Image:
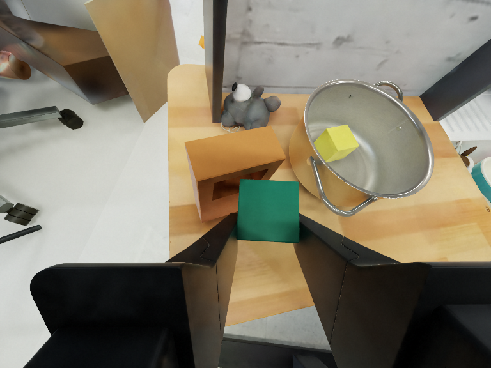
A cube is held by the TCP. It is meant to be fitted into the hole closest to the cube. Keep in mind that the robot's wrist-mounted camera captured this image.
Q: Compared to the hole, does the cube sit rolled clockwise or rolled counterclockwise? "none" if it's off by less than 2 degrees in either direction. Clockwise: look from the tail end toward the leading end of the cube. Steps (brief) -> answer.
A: Across its leading end, its midline runs from (240, 185) to (292, 187)
Matched to the hole, that would run from (241, 183) to (290, 188)
So it's rolled about 12° counterclockwise
=> Counterclockwise
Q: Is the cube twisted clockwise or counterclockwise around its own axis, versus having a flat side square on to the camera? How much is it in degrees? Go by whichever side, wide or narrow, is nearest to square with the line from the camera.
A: Clockwise, 5 degrees
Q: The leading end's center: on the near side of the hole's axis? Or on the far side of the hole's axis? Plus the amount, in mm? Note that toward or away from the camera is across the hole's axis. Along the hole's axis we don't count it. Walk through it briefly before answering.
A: Leading end at (266, 186), hole at (238, 185)
Gap along the axis ≈ 7.1 mm
Pushed straight in, it lands at (261, 175)
Its miss has a component of 1.1 px to the near side
Scale that way ≈ 0.5 px/mm
Offset = 1.1 / 0.5 = 2.2 mm
=> Near side, 2.2 mm
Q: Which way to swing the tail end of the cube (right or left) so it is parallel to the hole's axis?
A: Right
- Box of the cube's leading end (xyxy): [239, 178, 299, 192]
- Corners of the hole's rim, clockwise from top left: (213, 183), (268, 168), (255, 187), (212, 200)
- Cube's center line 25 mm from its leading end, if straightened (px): (284, 228)
